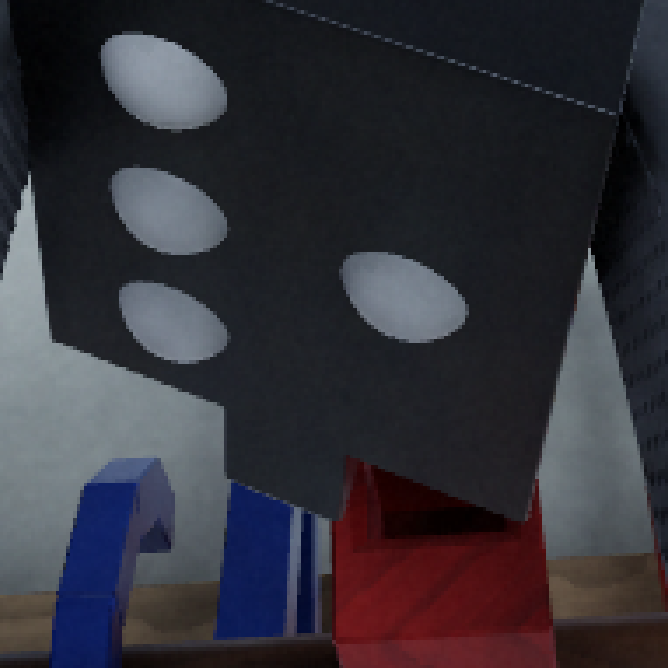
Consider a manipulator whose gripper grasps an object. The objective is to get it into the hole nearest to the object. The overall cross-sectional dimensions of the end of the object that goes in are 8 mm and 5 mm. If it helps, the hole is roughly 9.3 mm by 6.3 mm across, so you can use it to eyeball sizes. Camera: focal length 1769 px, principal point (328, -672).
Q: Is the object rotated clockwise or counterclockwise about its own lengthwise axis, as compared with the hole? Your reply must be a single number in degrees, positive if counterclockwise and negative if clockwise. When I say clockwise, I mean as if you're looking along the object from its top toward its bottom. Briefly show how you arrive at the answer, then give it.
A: Across its bottom, its midline runs from (243, 459) to (344, 499)
Matched to the hole, that would run from (240, 479) to (347, 478)
So it's rolled about 20° clockwise
Answer: -20
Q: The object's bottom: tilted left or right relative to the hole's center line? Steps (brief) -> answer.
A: Bottom at (293, 479)
50 mm back along its center line: (313, 35)
If it were straight, that would be at (167, 55)
The difference has a component of 146.4 px right
At about 20.69 px/mm, that's 146.4 / 20.69 = 7.1 mm
Its top leans asin(7.1 / 50) = 8° that way, so its bottom points left
Answer: Left
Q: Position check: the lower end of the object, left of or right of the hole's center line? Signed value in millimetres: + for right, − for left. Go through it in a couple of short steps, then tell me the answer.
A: Bottom at (293, 479), hole at (432, 476)
Gap along the axis ≈ 4.2 mm
Pushed straight in, it lands at (301, 504)
Its miss has a component of 134.9 px left
Scale that way ≈ 15.11 px/mm
Offset = 134.9 / 15.11 = 8.9 mm
Answer: -8.9
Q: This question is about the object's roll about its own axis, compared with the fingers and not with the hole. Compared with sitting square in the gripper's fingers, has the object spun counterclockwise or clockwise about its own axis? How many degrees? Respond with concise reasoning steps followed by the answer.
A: Across its bottom, its midline runs from (243, 459) to (344, 499)
Square in the fingers, that would run from (240, 478) to (347, 479)
So it's rolled about 19° clockwise
Answer: Clockwise, 19°
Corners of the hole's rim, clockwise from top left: (356, 424), (502, 414), (512, 532), (359, 541)
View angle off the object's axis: 21°
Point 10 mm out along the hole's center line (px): (420, 411)
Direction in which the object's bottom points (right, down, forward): [-0.03, 0.81, 0.58]
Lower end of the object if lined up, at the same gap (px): (428, 450)
